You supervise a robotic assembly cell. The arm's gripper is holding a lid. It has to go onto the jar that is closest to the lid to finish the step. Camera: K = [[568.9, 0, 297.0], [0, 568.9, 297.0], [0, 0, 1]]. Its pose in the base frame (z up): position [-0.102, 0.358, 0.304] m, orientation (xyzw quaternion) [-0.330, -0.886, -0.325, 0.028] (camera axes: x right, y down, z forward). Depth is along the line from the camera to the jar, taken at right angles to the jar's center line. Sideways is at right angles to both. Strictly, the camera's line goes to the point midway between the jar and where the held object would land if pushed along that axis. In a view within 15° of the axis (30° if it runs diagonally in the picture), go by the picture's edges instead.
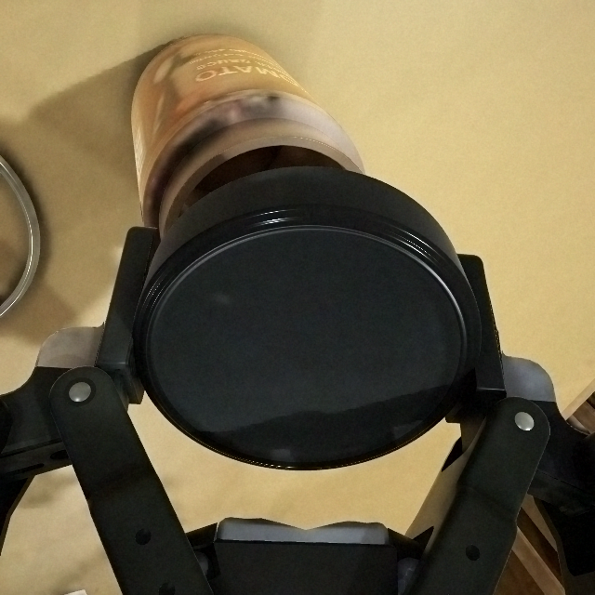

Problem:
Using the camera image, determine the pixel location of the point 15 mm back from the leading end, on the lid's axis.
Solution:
(306, 356)
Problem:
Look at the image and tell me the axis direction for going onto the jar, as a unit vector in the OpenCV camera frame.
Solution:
[-0.26, -0.56, 0.79]
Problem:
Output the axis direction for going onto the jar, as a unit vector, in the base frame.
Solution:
[0.00, 0.00, -1.00]
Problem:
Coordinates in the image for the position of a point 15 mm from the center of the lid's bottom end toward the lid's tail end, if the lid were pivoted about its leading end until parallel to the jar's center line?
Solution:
(324, 354)
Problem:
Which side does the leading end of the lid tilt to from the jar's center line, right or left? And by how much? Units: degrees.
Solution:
Right, 14 degrees
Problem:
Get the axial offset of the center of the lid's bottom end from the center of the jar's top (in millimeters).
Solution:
42 mm
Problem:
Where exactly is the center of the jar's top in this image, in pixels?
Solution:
(275, 243)
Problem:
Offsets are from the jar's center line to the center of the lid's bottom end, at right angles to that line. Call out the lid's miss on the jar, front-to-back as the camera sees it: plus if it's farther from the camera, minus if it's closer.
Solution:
-5 mm
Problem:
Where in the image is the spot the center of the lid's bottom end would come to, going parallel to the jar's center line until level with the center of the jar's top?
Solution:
(265, 230)
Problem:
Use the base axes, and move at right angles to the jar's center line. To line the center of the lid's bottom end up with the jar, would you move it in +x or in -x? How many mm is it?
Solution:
+x, 1 mm
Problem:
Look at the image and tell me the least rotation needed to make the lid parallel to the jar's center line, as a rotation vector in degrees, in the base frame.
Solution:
[-8, -12, 0]
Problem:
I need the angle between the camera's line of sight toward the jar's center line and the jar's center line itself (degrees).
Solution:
32 degrees
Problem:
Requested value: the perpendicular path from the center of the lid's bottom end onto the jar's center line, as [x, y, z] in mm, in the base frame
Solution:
[0.5, 5.5, 0.0]
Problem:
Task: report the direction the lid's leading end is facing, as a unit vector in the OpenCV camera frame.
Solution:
[-0.01, -0.58, 0.81]
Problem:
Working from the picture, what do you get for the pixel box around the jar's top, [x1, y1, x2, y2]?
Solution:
[162, 135, 377, 331]
